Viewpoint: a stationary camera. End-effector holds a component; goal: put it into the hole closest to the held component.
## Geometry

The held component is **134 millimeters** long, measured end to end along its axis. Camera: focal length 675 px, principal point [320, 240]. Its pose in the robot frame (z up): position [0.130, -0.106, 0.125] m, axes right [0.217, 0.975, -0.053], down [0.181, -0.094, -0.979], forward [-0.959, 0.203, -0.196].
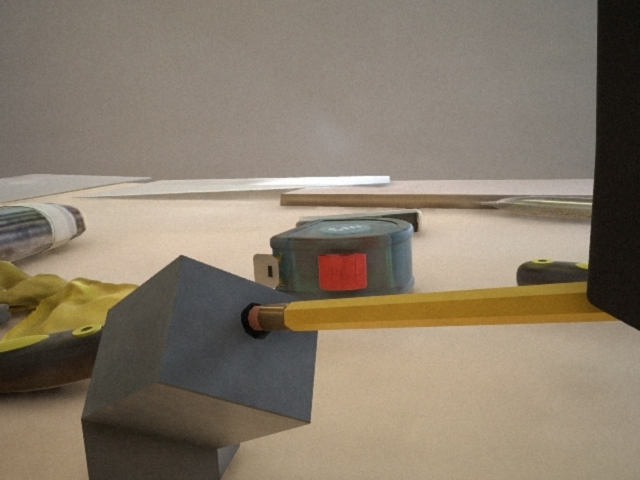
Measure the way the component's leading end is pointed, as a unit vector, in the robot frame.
[-0.76, -0.61, -0.19]
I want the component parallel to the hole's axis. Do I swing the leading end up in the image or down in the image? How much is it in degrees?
down, 17°
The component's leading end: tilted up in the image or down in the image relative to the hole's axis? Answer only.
up
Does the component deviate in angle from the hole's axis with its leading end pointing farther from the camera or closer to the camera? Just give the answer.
closer
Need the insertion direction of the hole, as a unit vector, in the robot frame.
[-0.76, -0.47, -0.46]
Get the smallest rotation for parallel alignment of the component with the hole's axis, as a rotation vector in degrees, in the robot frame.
[11, -12, -6]
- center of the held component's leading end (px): [256, 318]
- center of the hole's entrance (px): [257, 321]
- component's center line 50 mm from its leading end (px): [404, 311]
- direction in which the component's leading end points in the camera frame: [-0.75, 0.11, 0.65]
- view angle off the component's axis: 44°
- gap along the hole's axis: 1 mm
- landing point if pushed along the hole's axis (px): [254, 319]
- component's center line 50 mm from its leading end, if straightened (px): [371, 259]
